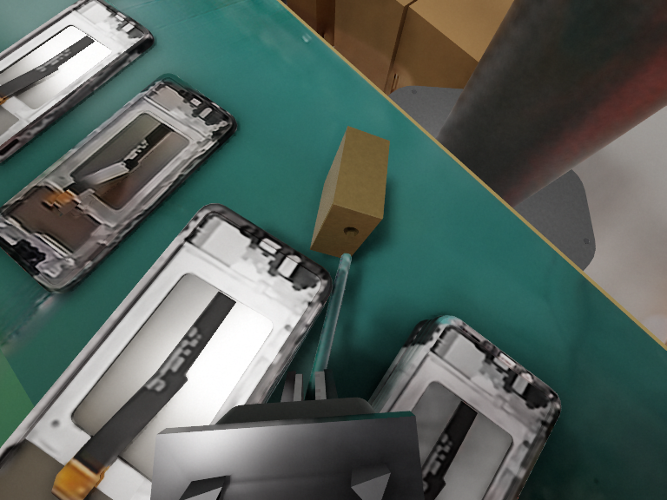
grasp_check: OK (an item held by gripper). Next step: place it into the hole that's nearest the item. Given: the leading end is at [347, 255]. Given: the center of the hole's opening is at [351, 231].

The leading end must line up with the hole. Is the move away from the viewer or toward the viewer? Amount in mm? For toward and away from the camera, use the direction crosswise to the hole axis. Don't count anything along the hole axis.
toward, 9.7 mm

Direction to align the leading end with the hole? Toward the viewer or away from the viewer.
toward

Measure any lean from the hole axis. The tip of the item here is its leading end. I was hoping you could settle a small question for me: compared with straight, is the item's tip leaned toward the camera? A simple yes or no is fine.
Yes

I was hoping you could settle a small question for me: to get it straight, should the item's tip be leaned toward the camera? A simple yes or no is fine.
No

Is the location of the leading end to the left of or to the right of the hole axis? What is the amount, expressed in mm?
left, 0.3 mm

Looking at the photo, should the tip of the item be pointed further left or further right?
It should be pointed further left.

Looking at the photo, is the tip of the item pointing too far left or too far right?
It's pointing too far right.
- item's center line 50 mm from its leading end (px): [323, 355]
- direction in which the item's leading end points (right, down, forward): [0.24, -0.89, 0.38]

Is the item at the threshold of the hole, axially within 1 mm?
no
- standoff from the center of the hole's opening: 8.3 mm
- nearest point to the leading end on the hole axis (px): [349, 246]
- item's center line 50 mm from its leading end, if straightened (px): [332, 356]
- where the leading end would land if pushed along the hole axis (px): [349, 241]
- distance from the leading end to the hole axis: 9.7 mm
